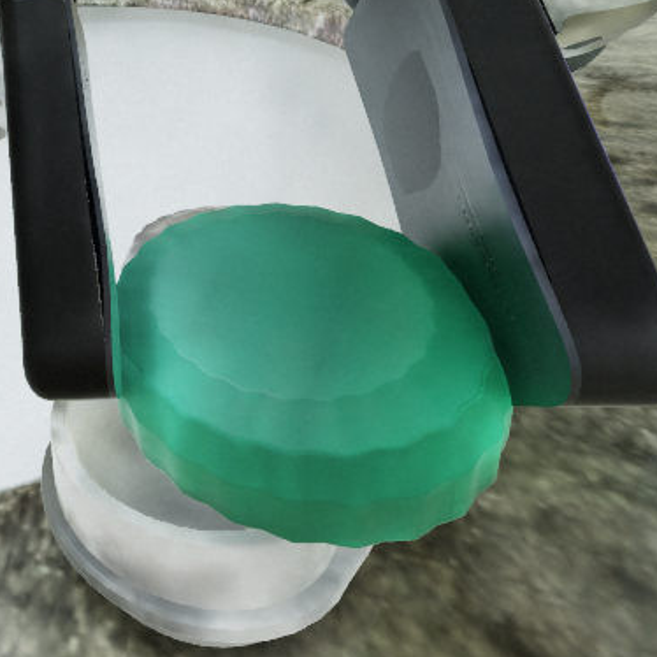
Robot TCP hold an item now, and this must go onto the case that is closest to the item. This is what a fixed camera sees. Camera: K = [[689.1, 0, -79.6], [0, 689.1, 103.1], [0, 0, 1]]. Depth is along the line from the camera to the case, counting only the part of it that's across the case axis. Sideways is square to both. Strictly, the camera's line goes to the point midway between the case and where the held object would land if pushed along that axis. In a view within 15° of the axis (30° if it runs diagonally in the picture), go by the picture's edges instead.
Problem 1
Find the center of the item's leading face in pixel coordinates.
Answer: [284, 373]

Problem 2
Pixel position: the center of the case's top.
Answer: [185, 423]

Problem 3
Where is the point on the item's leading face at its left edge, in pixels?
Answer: [111, 355]

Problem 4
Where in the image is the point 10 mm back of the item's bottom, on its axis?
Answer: [280, 295]

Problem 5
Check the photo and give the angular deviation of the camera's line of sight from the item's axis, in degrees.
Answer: 40°

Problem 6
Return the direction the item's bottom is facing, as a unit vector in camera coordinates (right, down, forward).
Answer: [0.27, 0.86, 0.44]

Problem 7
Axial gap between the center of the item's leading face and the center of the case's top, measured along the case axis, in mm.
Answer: 6.9 mm

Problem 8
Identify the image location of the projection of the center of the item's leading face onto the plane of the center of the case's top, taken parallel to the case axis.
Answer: [282, 432]

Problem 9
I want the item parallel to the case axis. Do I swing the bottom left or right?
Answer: Left

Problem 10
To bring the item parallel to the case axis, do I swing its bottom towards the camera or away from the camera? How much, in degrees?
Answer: Towards, 12°
